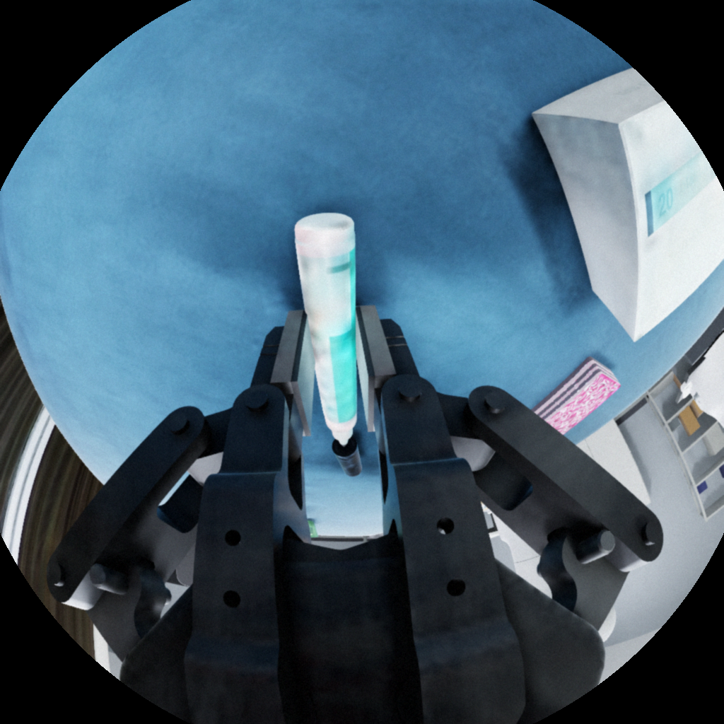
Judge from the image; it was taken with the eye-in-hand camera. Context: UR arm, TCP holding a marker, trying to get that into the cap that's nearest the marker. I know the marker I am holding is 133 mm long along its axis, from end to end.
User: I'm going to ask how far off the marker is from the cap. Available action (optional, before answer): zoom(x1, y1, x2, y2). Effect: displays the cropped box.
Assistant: zoom(290, 380, 390, 480)
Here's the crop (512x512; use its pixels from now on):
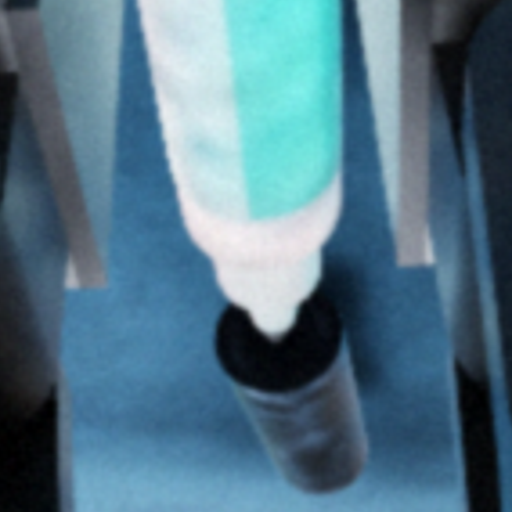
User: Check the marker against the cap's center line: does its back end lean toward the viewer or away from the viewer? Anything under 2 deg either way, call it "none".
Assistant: toward
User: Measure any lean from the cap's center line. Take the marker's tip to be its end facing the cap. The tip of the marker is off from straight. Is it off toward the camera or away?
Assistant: away
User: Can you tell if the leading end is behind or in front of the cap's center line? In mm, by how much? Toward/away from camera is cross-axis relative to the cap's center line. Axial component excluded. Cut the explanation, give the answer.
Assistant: in front, 2 mm
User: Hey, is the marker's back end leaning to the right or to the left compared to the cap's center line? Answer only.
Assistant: right
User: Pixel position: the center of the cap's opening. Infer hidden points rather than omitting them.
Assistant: x=277, y=334
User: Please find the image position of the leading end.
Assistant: x=276, y=334
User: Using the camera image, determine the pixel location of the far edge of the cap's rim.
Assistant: x=262, y=294
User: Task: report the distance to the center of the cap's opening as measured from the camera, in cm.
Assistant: 17.8 cm
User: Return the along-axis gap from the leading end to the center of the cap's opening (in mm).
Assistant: 5 mm
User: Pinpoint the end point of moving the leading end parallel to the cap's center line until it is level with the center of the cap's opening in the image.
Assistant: x=282, y=350
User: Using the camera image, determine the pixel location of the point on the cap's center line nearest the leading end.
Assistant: x=271, y=318
